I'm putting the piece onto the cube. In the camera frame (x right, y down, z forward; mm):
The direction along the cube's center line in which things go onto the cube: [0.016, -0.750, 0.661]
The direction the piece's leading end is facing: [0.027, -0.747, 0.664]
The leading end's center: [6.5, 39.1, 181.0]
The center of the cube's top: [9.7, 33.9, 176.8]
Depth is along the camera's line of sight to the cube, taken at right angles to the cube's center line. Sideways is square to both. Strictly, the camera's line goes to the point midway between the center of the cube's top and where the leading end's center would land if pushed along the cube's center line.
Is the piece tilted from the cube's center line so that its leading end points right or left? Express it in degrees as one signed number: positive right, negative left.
+1

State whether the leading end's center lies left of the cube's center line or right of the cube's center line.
left

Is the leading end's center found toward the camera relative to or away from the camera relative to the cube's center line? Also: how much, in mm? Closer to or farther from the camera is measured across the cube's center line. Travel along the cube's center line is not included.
away, 6.4 mm
